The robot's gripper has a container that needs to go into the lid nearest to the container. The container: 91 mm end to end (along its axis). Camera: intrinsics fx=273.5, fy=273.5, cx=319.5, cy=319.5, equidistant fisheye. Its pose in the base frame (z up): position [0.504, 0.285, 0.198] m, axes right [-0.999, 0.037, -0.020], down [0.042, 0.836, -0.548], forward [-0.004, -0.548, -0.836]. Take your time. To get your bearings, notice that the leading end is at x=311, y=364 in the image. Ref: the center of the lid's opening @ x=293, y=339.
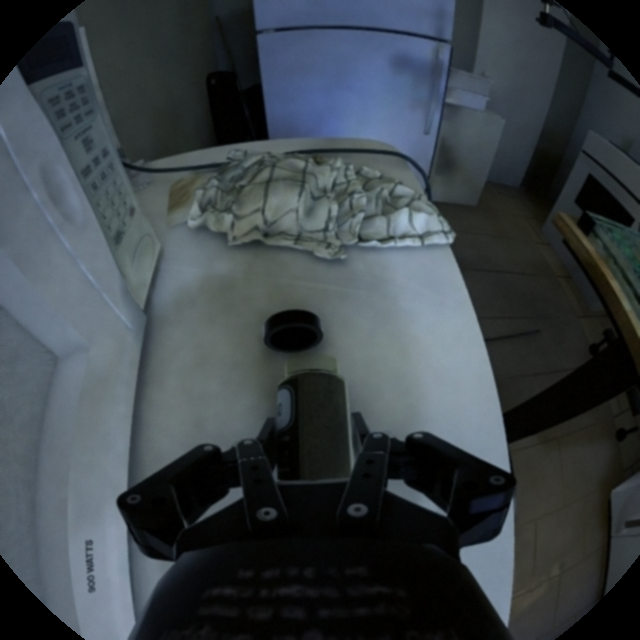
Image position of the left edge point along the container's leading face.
x=285, y=365

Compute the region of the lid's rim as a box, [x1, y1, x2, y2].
[270, 326, 317, 350]

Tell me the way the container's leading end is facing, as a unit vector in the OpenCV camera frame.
[-0.04, -0.84, 0.54]

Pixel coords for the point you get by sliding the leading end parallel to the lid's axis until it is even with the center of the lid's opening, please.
x=307, y=330

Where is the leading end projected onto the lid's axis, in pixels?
x=297, y=372

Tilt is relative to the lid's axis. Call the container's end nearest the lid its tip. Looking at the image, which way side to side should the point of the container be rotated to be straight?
Left

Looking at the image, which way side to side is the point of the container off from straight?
Right

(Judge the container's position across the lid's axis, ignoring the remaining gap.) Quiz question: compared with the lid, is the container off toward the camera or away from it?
Toward it

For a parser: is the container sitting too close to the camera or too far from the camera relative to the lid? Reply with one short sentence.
It is too close to the camera.

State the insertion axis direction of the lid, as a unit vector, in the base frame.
[0.10, -1.00, 0.01]

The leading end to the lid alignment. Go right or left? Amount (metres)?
left, 0.0105 m

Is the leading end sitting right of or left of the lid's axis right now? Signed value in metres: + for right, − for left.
0.0105

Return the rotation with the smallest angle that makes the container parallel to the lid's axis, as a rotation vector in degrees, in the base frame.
[0, 0, 6]

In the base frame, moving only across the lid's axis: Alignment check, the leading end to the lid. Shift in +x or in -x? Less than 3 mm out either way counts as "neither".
+x

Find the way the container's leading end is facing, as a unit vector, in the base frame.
[0.00, -1.00, 0.01]
